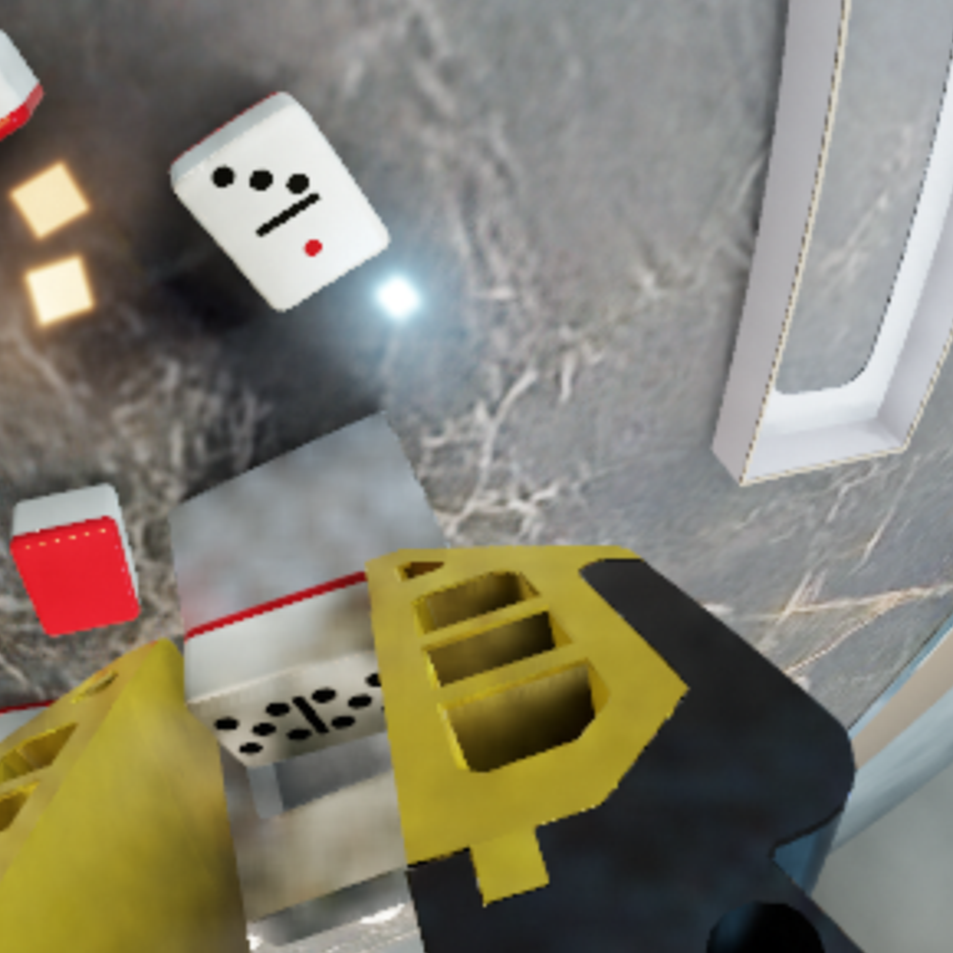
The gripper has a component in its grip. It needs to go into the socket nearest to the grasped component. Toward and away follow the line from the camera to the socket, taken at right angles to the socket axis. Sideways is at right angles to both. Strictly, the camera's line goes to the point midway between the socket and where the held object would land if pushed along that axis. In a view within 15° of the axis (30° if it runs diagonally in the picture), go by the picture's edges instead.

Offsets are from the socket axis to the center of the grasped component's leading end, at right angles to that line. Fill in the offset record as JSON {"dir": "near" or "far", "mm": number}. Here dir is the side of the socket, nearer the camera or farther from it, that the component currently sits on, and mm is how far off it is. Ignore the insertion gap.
{"dir": "far", "mm": 3.9}

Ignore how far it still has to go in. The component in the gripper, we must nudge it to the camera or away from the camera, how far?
To the camera, 3.9 mm.

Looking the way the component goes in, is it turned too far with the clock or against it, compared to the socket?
With it

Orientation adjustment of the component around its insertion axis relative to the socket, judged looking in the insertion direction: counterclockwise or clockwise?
counterclockwise

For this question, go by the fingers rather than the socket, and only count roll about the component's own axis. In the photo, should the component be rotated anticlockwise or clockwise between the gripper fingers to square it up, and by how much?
It should be rotated 2° anticlockwise between the fingers.

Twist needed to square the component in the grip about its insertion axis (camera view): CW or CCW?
CCW

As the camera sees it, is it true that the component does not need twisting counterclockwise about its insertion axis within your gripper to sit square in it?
No
